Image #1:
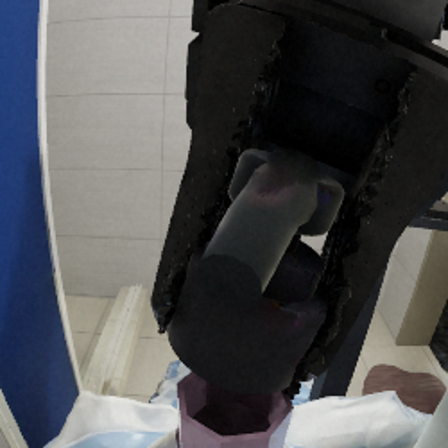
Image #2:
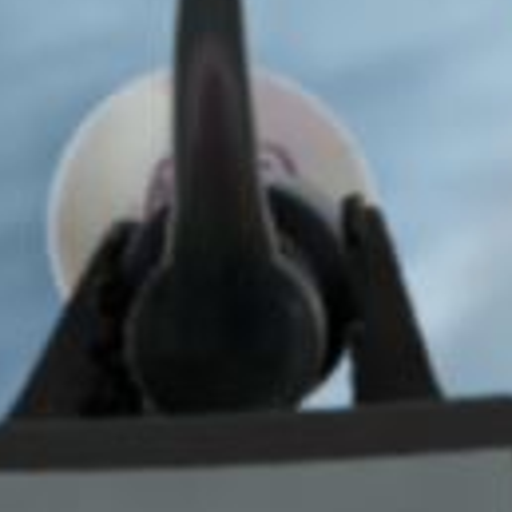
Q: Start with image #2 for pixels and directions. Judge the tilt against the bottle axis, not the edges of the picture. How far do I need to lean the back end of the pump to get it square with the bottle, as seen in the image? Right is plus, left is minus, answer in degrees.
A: 12°

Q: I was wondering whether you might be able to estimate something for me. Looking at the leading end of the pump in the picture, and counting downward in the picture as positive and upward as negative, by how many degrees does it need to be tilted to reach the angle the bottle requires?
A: +6°

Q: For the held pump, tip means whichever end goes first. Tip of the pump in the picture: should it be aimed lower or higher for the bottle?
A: lower

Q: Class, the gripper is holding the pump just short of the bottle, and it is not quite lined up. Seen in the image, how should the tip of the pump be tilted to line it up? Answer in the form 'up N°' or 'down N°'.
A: down 6°

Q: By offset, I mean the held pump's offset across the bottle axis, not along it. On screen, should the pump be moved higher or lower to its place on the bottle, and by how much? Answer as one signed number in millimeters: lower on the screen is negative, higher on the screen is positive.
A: +9 mm

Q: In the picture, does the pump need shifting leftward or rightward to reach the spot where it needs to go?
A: It needs shifting leftward.

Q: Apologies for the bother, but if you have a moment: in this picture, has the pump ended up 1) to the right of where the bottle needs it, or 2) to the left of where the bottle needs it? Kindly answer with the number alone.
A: 1
